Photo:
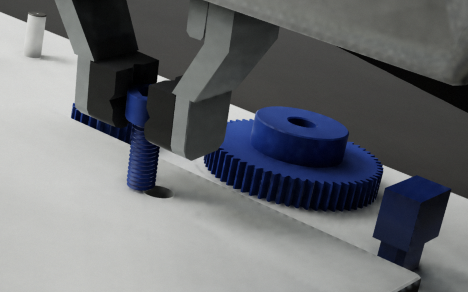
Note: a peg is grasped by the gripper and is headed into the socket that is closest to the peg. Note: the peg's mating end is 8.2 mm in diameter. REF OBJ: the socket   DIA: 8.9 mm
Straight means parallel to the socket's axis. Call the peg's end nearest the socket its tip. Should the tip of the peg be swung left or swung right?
It should be swung left.

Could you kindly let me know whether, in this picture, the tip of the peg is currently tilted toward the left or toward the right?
The tip is tilted toward the right.

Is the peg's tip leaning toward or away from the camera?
It's leaning away from the camera.

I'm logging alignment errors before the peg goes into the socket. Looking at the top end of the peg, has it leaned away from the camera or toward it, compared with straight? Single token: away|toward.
toward
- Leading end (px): (140,184)
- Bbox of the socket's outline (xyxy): [142, 185, 173, 197]
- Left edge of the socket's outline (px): (142,188)
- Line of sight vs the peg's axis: 64°
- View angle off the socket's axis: 69°
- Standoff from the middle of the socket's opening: 1.1 mm
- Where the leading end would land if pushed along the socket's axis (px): (140,187)
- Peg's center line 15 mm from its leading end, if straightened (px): (149,135)
